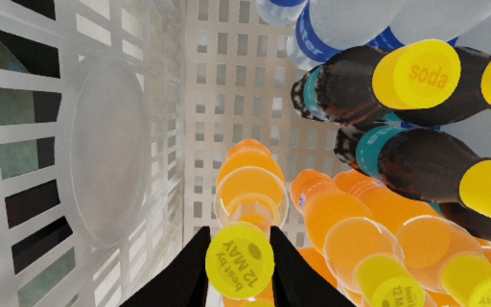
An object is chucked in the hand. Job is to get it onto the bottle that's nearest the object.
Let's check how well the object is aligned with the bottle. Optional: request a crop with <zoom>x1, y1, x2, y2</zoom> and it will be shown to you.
<zoom>200, 177, 330, 307</zoom>
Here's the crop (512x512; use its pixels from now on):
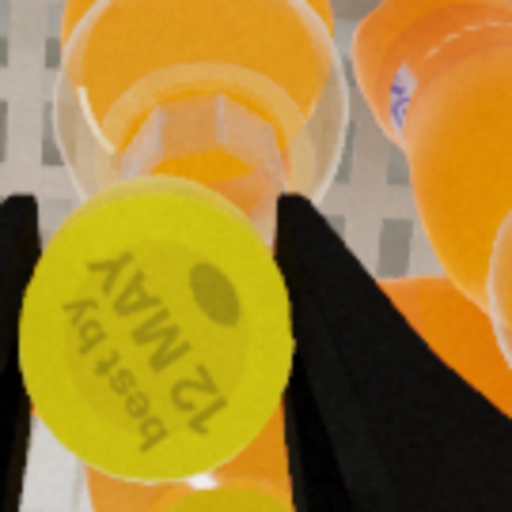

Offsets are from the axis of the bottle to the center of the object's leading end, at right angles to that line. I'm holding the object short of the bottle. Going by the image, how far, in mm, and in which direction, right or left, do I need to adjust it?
6.1 mm, right

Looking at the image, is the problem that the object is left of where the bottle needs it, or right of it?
It's left of it.

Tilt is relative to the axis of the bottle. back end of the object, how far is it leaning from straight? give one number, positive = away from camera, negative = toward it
-21°

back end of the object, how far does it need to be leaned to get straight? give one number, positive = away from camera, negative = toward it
+21°

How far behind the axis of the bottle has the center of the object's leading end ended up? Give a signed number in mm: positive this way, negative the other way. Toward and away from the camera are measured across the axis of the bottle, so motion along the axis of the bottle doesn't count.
4.9

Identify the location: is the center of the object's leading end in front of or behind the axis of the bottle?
behind
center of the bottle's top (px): [206, 222]
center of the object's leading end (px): [156, 294]
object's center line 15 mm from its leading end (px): [156, 327]
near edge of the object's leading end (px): [156, 174]
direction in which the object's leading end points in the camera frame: [-0.02, 0.18, 0.98]
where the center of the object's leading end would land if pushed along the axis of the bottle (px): [158, 257]
